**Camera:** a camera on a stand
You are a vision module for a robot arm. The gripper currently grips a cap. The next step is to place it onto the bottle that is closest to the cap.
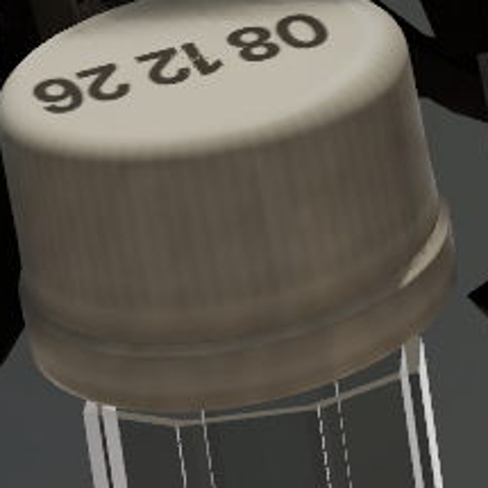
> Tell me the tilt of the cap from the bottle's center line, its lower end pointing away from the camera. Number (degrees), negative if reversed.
11
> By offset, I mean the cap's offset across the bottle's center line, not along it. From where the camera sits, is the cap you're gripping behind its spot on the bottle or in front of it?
In front
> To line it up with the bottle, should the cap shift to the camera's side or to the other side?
the other side
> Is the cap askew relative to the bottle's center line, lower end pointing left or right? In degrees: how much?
2 degrees right
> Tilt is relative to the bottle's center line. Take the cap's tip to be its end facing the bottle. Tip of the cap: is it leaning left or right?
Right.
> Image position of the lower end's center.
[245, 317]
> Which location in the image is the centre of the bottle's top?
[253, 374]
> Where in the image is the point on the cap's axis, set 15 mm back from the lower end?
[210, 134]
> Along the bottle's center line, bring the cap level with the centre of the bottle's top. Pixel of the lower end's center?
[254, 379]
